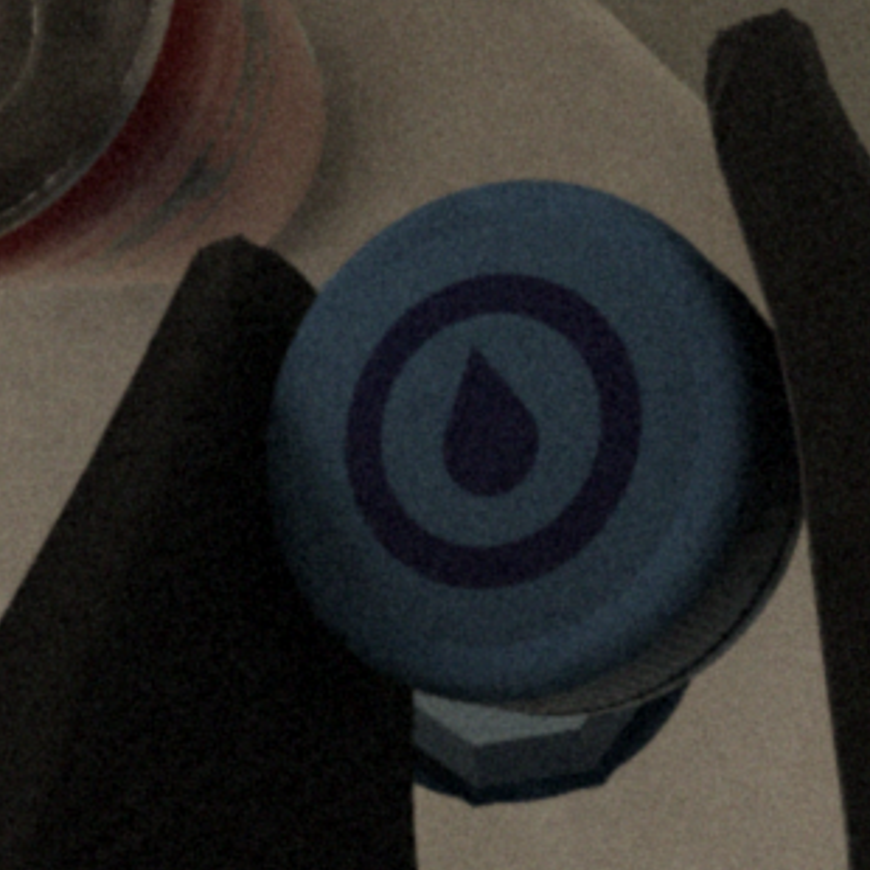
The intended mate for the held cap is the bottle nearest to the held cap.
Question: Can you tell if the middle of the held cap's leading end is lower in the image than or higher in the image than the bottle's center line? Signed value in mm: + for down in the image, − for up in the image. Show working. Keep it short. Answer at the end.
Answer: Leading end at (568, 468), bottle at (512, 643)
Gap along the axis ≈ 12.0 mm
Pushed straight on, it lands at (553, 447)
Its miss has a component of 195.7 px up in the image
Scale that way ≈ 13.5 px/mm
Offset = 195.7 / 13.5 = 14.5 mm
Final answer: -14.5

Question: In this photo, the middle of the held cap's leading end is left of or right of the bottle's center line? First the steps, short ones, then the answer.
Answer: Leading end at (568, 468), bottle at (512, 643)
Gap along the axis ≈ 12.0 mm
Pushed straight on, it lands at (553, 447)
Its miss has a component of 40.3 px right
Scale that way ≈ 13.66 px/mm
Offset = 40.3 / 13.66 = 3.0 mm
Final answer: Right

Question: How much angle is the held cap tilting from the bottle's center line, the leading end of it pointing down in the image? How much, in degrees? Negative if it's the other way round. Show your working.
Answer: Leading end at (568, 468)
10 mm back along its center line: (509, 439)
If it were straight, that would be at (584, 491)
The difference has a component of 49.6 px up in the image
At about 17.08 px/mm, that's 49.6 / 17.08 = 2.9 mm
Its tail end leans asin(2.9 / 10) = 17° that way, so its leading end points down in the image
Final answer: 17

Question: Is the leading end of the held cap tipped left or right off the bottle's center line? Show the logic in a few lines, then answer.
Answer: Leading end at (568, 468)
10 mm back along its center line: (509, 439)
If it were straight, that would be at (584, 491)
The difference has a component of 73.1 px left
At about 17.18 px/mm, that's 73.1 / 17.18 = 4.3 mm
Its tail end leans asin(4.3 / 10) = 25° that way, so its leading end points right
Final answer: Right
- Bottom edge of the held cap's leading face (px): (541, 714)
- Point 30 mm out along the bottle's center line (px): (542, 783)
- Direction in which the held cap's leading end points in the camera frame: [0.39, 0.20, 0.90]
